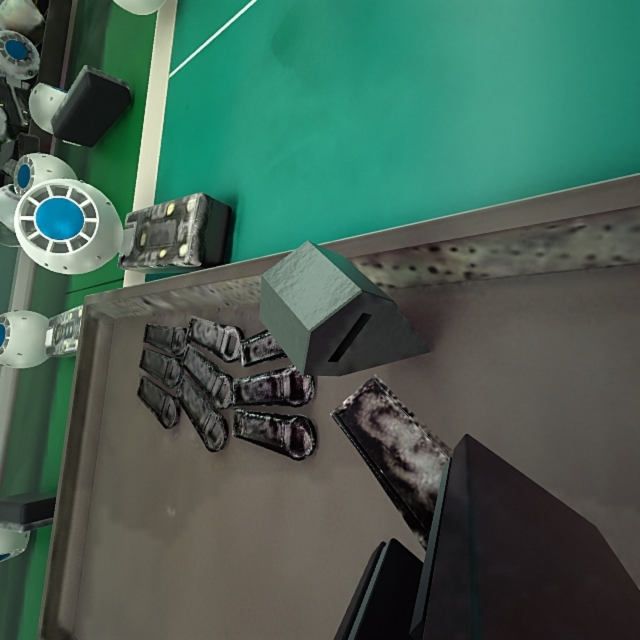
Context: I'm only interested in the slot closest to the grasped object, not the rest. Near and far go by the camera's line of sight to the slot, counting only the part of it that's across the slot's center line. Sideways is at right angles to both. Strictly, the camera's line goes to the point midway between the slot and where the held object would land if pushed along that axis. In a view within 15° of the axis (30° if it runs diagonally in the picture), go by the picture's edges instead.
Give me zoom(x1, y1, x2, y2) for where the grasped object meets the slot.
zoom(200, 240, 500, 540)
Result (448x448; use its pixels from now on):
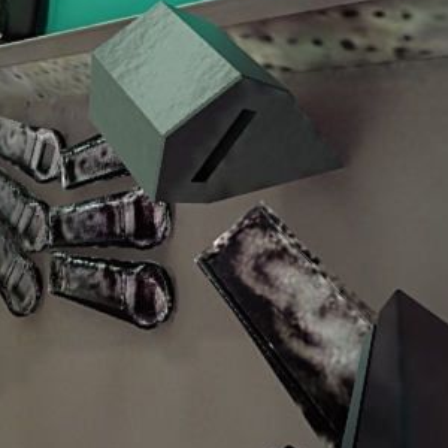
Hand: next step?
Twist the grasped object 25 degrees anticlockwise, as seen from its tail end. Move the grasped object 9 mm to the right. Then guide it straight in.
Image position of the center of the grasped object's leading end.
[230, 231]
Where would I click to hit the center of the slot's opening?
[223, 147]
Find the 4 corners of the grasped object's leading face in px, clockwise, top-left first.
[192, 259], [261, 197], [265, 204], [199, 263]
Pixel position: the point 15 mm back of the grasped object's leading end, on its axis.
[292, 304]
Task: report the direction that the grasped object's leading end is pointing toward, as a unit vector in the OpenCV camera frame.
[-0.56, -0.60, 0.57]
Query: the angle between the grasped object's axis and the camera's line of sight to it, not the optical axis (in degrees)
67
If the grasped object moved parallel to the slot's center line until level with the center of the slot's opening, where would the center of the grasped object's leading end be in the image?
[186, 178]
